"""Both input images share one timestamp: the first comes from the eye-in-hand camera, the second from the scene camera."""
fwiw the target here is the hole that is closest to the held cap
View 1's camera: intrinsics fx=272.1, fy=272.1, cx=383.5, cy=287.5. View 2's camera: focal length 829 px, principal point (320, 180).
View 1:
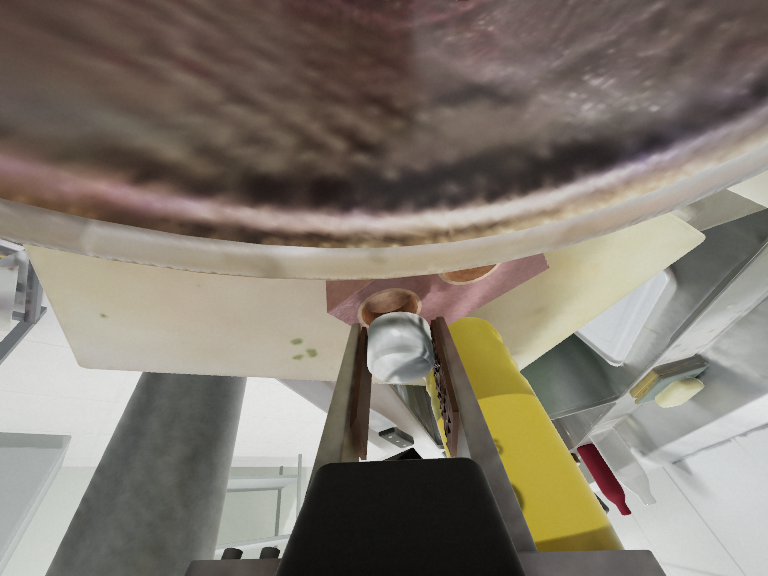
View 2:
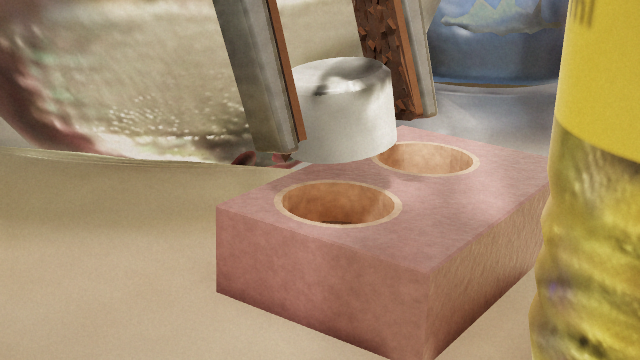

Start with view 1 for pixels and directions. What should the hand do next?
Tilt the held cap's rear end 9 deg to the right and 2 deg away from the viewer, pivoting on its leading end. Move the held cap 2 mm to the left and 3 mm away from the viewer. Then push it straight in.
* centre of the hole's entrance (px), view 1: (389, 311)
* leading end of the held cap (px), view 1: (398, 331)
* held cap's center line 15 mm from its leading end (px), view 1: (400, 359)
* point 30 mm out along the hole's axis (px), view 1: (402, 361)
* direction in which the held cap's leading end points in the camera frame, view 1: [-0.01, -0.71, 0.71]
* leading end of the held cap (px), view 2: (341, 142)
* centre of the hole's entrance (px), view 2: (338, 202)
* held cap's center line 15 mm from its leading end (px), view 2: (334, 89)
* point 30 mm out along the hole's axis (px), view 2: (343, 94)
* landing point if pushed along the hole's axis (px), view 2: (338, 197)
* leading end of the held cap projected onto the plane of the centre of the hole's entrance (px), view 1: (392, 307)
